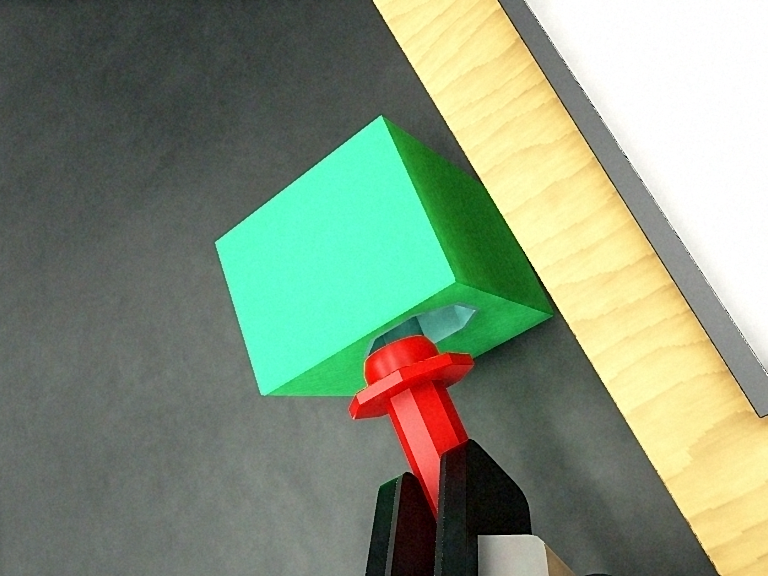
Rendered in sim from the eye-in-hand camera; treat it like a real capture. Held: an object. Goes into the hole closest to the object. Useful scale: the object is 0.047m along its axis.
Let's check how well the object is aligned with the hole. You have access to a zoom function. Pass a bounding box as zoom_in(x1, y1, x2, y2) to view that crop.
zoom_in(190, 170, 530, 510)
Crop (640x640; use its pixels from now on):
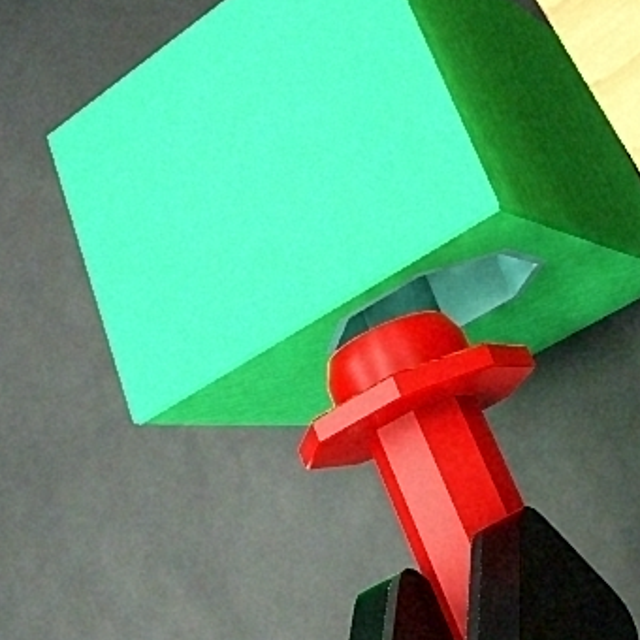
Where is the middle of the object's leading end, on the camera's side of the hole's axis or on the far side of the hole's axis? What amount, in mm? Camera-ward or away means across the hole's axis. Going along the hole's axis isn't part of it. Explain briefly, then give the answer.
Leading end at [387, 340], hole at [435, 307]
Gap along the axis ≈ 10.1 mm
Pushed straight in, it lands at [358, 267]
Its miss has a component of 64.9 px towards the camera
Scale that way ≈ 2.27 px/mm
Offset = 64.9 / 2.27 = 28.6 mm
Answer: camera's side, 28.6 mm
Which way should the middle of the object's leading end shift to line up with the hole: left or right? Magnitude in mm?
right, 7.7 mm
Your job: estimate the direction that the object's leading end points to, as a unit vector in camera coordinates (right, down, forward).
[-0.38, -0.86, 0.34]
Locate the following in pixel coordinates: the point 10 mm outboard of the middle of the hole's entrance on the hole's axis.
[461, 368]
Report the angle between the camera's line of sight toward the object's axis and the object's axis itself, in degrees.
75°
